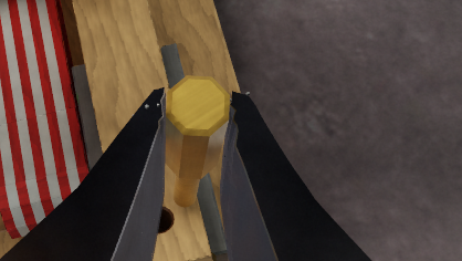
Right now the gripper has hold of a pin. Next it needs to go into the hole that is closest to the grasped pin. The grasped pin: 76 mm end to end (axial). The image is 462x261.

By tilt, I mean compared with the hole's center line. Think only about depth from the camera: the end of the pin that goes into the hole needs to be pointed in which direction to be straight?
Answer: Toward the camera

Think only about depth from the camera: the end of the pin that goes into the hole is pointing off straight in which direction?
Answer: Away from the camera

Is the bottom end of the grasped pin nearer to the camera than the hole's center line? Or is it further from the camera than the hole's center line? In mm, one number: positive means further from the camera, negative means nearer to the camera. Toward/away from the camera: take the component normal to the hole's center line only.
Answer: 3.6

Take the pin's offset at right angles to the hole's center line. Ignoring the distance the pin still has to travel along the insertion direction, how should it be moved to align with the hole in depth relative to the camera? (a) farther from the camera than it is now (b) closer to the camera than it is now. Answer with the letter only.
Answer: b

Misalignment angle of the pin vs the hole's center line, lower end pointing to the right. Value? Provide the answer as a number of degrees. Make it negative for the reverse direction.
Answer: -4

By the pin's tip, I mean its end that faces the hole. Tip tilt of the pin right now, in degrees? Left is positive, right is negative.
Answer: +4°

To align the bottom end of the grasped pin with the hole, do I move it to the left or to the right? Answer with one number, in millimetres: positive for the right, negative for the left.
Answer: -7.7

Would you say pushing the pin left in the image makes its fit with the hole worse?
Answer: No
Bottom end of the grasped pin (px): [184, 197]
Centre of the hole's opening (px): [159, 219]
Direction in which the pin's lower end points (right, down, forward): [-0.03, 0.30, 0.95]
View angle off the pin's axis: 13°
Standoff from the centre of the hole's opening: 1.9 mm
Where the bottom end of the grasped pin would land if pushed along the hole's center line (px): [185, 200]
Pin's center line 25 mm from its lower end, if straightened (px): [175, 151]
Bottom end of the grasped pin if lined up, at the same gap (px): [158, 216]
